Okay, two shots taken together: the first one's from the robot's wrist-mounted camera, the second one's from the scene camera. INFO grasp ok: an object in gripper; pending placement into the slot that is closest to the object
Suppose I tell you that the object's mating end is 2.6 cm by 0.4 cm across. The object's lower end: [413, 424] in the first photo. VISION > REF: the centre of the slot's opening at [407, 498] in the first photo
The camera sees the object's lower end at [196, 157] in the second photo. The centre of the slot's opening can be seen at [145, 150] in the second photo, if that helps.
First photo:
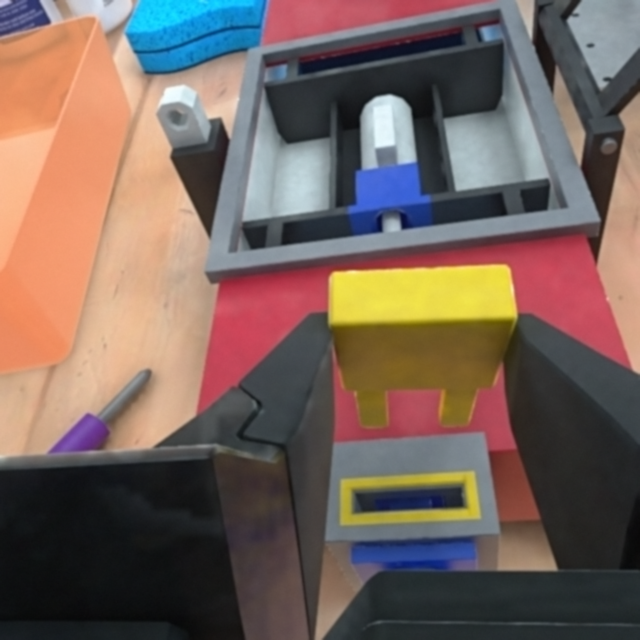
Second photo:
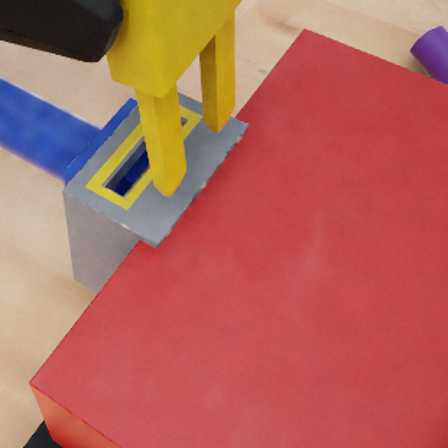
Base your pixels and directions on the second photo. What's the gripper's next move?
Swing the object's top 9.9° to the right, pivoting on its lower end. Move the object 11.6 mm to the left and 9.5 mm further from the camera. Then guide it straight in.
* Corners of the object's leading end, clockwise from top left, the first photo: [364, 420], [462, 418], [463, 428], [364, 429]
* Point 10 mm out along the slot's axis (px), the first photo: [403, 481]
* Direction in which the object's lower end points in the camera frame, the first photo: [0.12, 0.50, 0.86]
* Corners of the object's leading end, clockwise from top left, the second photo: [221, 116], [231, 119], [170, 200], [160, 195]
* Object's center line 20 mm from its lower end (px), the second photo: [190, 89]
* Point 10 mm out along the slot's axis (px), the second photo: [147, 121]
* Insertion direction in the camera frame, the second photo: [0.05, 0.47, 0.88]
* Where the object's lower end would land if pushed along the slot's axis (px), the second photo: [190, 187]
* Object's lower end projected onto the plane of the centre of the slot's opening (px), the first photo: [416, 443]
